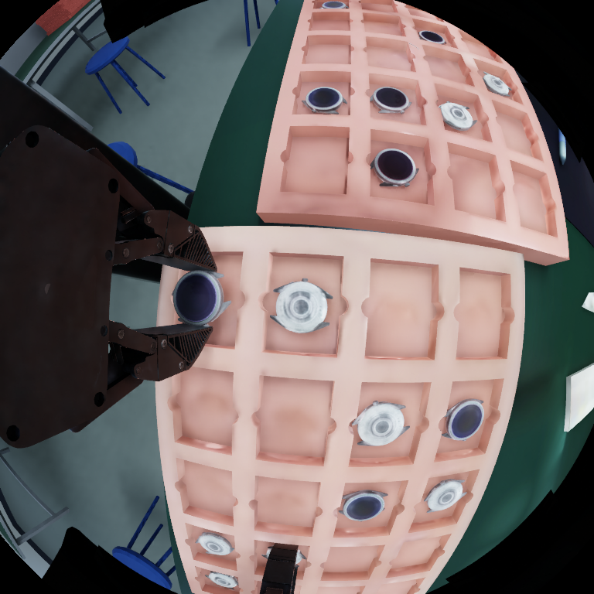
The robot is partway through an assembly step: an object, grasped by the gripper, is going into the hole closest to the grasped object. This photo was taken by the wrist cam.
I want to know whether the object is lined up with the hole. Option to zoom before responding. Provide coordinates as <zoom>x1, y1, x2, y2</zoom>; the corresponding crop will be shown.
<zoom>110, 210, 290, 390</zoom>
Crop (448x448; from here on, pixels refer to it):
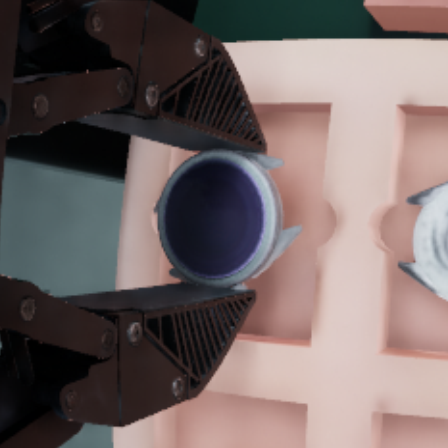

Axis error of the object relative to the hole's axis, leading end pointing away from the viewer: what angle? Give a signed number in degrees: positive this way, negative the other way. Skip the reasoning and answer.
0

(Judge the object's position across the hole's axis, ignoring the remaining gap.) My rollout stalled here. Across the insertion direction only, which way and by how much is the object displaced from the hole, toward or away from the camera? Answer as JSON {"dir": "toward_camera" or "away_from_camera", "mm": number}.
{"dir": "toward_camera", "mm": 3.1}

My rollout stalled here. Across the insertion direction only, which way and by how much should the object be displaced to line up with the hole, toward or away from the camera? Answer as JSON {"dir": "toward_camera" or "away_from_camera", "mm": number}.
{"dir": "away_from_camera", "mm": 3.1}
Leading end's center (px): [227, 219]
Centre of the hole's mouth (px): [238, 221]
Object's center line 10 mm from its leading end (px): [212, 218]
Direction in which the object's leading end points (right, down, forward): [0.10, 0.04, 0.99]
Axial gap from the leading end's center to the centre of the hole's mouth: 14.3 mm
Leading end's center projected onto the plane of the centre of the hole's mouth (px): [246, 221]
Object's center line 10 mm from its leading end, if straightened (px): [212, 217]
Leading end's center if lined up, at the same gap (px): [218, 218]
